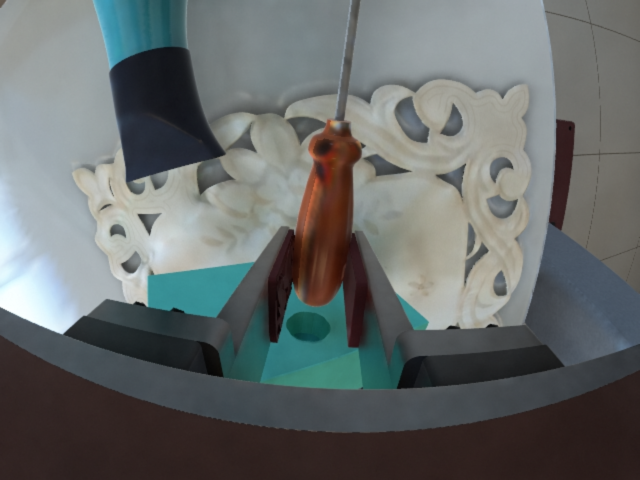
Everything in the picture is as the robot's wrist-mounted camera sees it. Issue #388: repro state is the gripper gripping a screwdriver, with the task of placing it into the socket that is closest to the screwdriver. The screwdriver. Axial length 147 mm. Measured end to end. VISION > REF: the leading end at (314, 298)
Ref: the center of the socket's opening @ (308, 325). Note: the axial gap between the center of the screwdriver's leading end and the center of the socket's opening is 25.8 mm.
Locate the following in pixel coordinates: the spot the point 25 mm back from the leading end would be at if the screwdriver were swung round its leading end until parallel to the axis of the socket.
(322, 244)
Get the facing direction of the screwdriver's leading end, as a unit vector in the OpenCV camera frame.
[-0.12, 0.86, 0.50]
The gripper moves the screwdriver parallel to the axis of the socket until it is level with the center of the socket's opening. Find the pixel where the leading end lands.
(307, 341)
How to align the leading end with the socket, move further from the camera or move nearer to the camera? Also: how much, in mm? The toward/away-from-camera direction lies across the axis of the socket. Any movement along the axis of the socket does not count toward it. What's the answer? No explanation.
further, 11.1 mm
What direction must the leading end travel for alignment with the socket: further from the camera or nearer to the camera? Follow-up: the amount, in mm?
further, 11.1 mm
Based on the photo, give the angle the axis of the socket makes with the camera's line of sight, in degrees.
47°
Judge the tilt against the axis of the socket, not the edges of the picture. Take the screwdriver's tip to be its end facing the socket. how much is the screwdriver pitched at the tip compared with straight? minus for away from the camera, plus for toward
-4°
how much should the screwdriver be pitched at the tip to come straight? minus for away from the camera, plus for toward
+4°
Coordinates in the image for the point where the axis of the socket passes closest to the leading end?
(315, 283)
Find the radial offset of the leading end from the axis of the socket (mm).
11.1 mm
